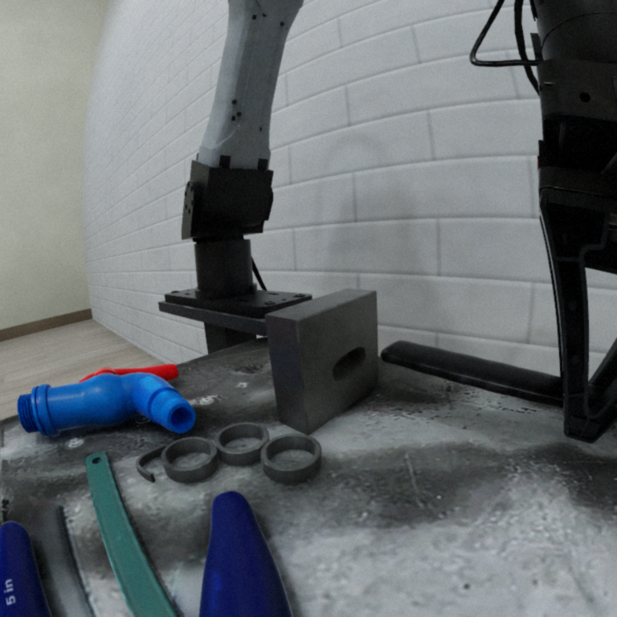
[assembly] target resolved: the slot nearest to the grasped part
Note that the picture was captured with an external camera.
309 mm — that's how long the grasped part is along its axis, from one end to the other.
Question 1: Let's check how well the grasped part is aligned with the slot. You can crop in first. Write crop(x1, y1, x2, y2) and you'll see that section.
crop(260, 210, 510, 460)
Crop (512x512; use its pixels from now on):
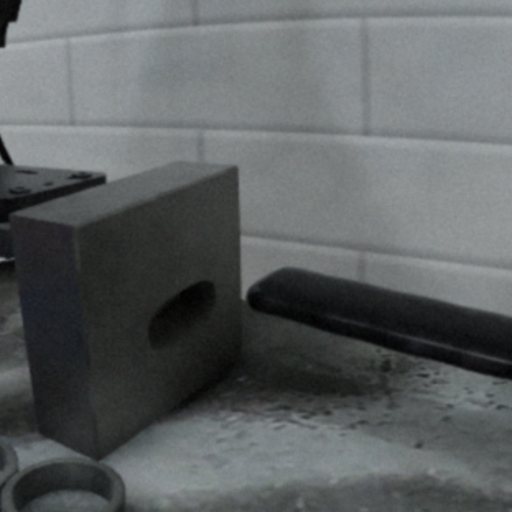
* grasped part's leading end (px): [261, 284]
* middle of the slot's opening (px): [184, 313]
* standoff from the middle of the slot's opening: 15 mm
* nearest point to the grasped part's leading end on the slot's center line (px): [241, 327]
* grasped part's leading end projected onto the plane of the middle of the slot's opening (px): [205, 273]

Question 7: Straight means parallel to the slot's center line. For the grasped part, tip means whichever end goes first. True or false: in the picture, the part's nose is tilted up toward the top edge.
True

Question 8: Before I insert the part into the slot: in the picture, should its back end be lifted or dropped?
Lifted

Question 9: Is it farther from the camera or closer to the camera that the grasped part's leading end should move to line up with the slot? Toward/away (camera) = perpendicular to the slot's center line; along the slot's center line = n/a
closer

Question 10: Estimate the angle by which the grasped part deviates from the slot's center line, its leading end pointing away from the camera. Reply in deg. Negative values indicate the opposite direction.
-3
